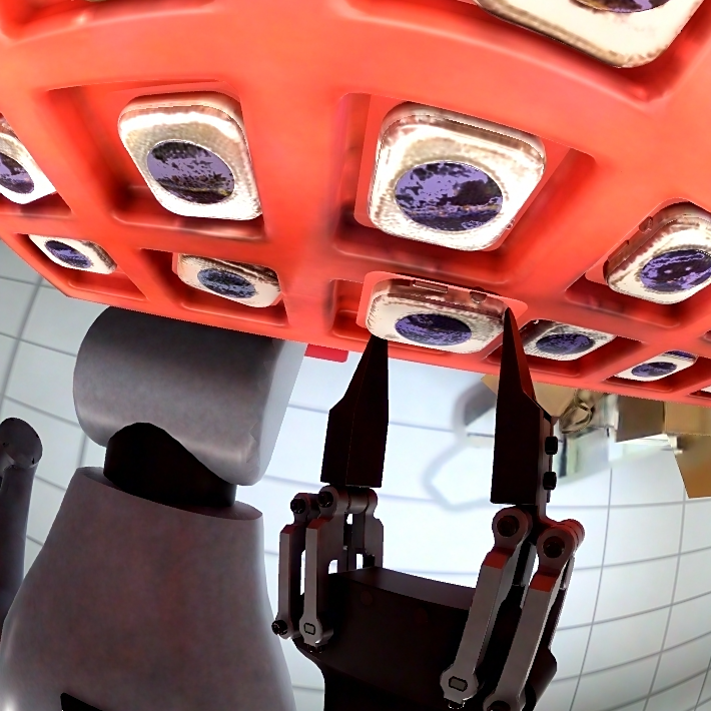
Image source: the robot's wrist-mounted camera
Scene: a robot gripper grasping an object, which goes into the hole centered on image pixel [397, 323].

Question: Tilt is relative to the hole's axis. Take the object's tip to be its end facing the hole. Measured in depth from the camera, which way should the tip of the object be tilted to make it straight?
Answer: Toward the camera
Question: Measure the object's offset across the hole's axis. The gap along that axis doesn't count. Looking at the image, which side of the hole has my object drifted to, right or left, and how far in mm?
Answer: Right, 13.5 mm
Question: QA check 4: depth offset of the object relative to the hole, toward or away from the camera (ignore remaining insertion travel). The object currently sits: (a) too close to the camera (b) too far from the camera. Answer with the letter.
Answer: a
